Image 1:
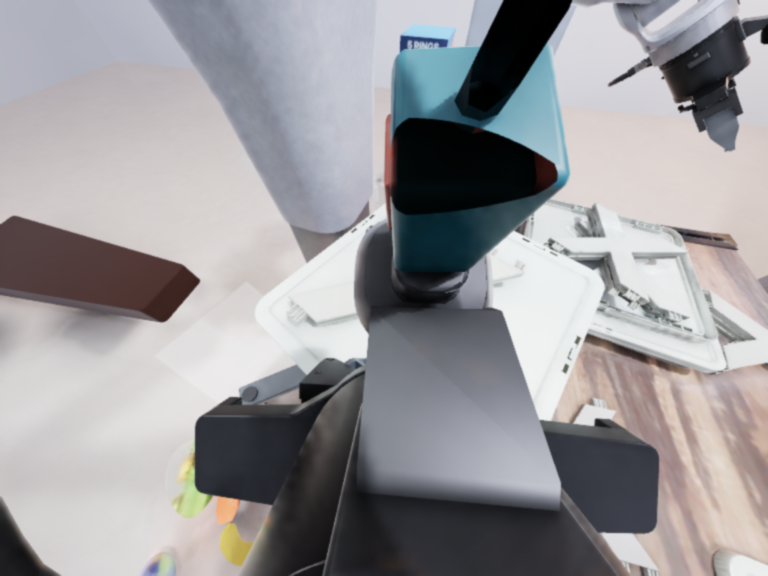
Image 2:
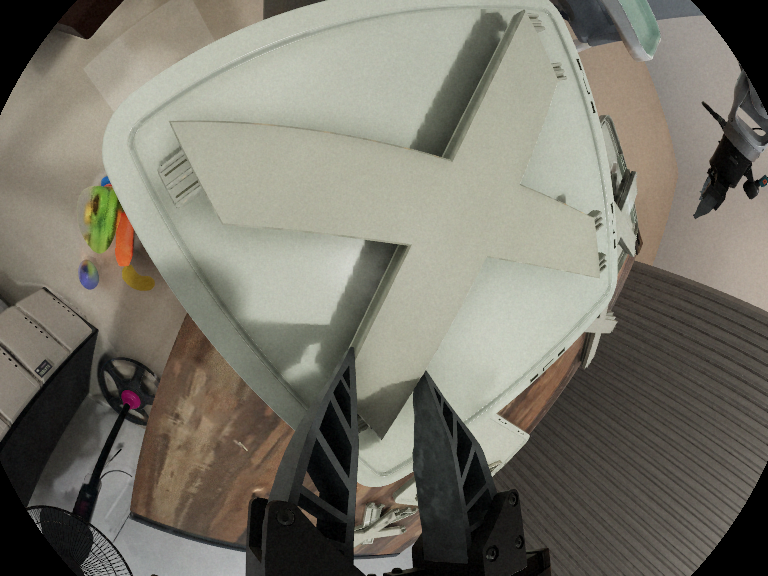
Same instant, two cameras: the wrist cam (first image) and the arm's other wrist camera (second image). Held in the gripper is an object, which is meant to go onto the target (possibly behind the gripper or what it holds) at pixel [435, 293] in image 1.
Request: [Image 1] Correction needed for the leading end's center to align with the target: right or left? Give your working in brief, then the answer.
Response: Leading end at (405, 288), target at (435, 293)
Gap along the axis ≈ 8.9 mm
Pushed straight on, it lands at (405, 293)
Its miss has a component of 29.4 px left
Scale that way ≈ 1.07 px/mm
Offset = 29.4 / 1.07 = 27.5 mm
So: Right

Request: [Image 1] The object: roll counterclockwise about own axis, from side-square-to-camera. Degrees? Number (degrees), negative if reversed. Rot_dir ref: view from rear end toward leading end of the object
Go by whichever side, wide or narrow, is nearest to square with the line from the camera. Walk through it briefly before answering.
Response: Across its leading end, its midline runs from (348, 250) to (480, 338)
Square to the camera, that would run from (326, 284) to (490, 293)
So it's rolled about 35° clockwise
So: -35

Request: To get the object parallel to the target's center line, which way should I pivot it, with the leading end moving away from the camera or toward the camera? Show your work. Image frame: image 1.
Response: If it were straight, the object would be seen about 32° from end-on
It's seen about 31° from end-on
Its rear end leans 32 - 31 = 1° toward the camera, so its leading end points away from the camera
So: Toward

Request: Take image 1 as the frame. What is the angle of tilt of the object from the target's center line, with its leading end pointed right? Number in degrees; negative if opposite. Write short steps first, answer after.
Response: Leading end at (405, 288)
10 mm back along its center line: (406, 282)
If it were straight, that would be at (406, 282)
The difference has a component of 0.5 px left
At about 1.14 px/mm, that's 0.5 / 1.14 = 0.4 mm
Its rear end leans asin(0.4 / 10) = 2° that way, so its leading end points right
So: 2

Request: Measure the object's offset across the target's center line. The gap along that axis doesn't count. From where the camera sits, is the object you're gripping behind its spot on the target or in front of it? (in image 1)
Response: In front

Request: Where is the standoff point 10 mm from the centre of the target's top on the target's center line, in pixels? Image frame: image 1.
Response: (437, 287)

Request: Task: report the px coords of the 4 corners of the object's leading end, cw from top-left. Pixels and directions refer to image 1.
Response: (282, 308), (399, 205), (525, 269), (417, 435)

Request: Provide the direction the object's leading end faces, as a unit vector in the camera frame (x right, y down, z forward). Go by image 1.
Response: [0.05, 0.51, 0.86]

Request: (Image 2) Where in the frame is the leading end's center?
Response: (458, 209)

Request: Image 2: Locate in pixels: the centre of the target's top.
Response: (493, 232)

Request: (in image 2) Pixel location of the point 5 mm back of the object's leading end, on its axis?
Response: (465, 210)

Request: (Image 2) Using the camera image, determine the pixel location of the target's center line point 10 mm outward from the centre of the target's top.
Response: (508, 235)

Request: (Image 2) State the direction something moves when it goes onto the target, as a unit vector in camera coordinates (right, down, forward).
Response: [-0.35, -0.30, 0.89]

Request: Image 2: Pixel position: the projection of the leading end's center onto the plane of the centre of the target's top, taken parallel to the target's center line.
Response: (446, 207)

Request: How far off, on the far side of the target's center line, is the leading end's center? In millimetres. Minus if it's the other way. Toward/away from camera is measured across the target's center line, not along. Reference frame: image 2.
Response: -28.2

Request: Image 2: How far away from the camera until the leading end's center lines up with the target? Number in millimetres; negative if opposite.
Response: 28.2

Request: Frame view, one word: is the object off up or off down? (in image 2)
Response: up

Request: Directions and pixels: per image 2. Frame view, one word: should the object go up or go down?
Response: down
